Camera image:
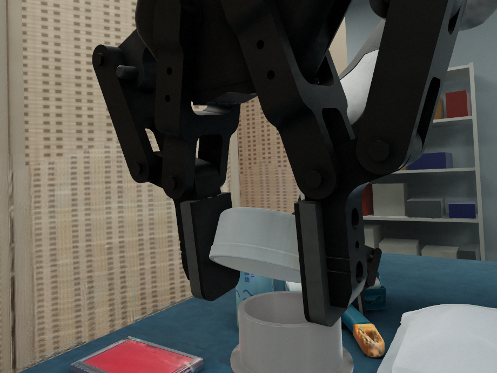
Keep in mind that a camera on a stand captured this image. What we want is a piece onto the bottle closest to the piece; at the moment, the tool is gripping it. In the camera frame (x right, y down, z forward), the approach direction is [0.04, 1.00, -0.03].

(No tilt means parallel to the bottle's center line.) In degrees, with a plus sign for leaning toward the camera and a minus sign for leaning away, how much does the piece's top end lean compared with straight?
-21°
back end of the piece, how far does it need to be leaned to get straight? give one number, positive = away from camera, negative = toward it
-21°
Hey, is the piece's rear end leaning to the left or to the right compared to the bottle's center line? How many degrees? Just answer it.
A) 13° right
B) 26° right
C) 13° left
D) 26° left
A
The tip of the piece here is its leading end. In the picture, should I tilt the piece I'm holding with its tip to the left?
No
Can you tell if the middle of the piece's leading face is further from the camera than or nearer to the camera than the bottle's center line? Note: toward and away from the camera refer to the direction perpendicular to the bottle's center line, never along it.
further
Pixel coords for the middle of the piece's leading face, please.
[264, 270]
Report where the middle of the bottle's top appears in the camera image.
[288, 305]
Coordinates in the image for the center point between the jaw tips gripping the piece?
[266, 285]
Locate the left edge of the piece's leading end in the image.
[209, 259]
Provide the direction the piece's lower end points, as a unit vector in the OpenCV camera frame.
[-0.21, 0.91, -0.36]
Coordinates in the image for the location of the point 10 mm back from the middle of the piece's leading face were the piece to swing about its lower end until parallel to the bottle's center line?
[263, 242]
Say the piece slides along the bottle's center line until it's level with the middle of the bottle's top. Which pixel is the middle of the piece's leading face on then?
[266, 302]
